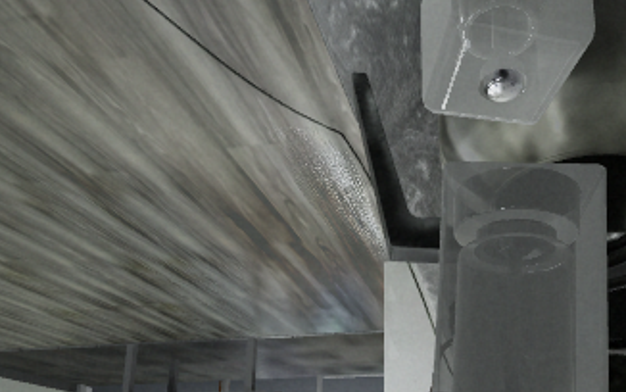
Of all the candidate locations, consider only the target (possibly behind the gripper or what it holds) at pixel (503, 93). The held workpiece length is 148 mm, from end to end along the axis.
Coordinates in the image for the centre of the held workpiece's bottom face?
(516, 199)

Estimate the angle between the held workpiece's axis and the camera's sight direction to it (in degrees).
63°

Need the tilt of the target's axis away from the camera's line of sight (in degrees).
53°

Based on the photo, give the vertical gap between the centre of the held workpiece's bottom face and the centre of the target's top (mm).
38 mm

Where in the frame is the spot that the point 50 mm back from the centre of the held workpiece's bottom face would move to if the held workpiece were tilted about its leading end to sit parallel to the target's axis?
(524, 347)

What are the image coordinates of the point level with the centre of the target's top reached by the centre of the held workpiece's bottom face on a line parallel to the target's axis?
(510, 98)

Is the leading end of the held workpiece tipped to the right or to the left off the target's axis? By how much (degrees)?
right, 4°

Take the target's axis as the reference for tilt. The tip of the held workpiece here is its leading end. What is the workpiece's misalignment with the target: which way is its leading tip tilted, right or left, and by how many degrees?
Right, 4 degrees

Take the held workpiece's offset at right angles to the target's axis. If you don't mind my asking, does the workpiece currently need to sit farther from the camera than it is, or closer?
closer

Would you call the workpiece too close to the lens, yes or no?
No

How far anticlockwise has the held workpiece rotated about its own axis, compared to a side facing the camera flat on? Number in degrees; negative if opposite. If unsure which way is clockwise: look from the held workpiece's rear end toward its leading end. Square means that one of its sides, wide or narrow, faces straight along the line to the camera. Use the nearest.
-6
